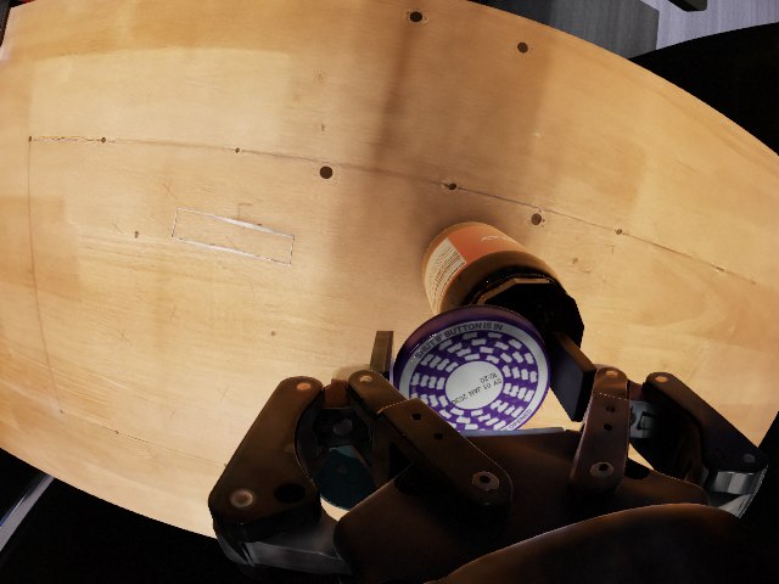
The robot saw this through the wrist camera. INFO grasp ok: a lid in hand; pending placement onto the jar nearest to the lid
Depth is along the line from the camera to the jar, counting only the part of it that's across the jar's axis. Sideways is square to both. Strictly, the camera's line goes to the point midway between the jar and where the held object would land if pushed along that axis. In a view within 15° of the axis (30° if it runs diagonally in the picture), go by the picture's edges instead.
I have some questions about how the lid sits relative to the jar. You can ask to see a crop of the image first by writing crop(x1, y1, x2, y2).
crop(300, 110, 730, 540)
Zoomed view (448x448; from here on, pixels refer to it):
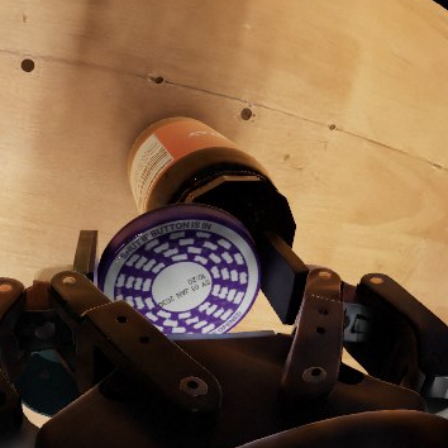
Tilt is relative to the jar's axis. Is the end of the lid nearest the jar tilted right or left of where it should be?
right
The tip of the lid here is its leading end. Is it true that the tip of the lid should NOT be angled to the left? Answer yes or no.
no
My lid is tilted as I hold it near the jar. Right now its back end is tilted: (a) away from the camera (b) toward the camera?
a
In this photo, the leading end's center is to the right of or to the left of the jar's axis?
Left
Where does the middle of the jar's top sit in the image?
(235, 244)
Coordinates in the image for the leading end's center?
(179, 277)
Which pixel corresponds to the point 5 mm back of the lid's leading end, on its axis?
(181, 284)
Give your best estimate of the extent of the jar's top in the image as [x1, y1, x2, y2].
[169, 179, 295, 301]
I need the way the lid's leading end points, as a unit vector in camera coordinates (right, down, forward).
[0.02, -0.37, 0.93]
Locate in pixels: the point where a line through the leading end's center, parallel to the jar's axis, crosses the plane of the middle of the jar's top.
(173, 262)
